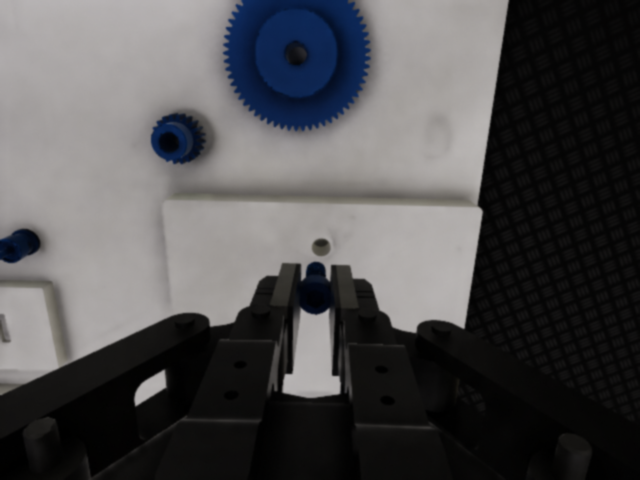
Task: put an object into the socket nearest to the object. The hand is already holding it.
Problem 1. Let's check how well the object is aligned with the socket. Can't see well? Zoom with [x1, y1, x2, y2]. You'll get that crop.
[230, 200, 360, 330]
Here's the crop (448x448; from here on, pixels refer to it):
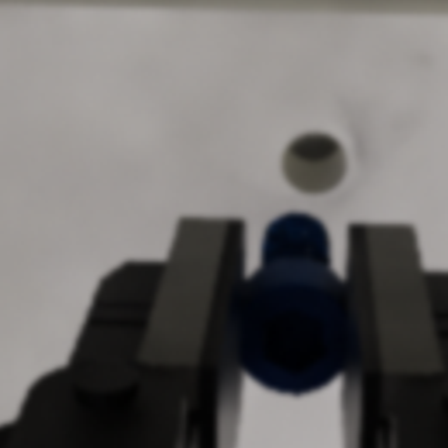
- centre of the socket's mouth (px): x=314, y=163
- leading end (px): x=296, y=241
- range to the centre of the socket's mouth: 20.8 cm
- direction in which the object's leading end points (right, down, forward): [0.00, -0.29, 0.96]
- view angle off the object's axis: 21°
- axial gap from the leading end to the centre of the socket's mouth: 32 mm
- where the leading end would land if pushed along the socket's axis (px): x=295, y=150
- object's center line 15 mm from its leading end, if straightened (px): x=296, y=296

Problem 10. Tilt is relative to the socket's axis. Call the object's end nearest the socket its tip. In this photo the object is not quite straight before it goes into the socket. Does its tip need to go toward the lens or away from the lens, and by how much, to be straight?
Toward the lens, 2°

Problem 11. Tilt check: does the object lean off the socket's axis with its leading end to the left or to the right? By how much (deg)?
0°

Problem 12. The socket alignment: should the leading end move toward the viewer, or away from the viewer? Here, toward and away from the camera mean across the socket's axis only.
away
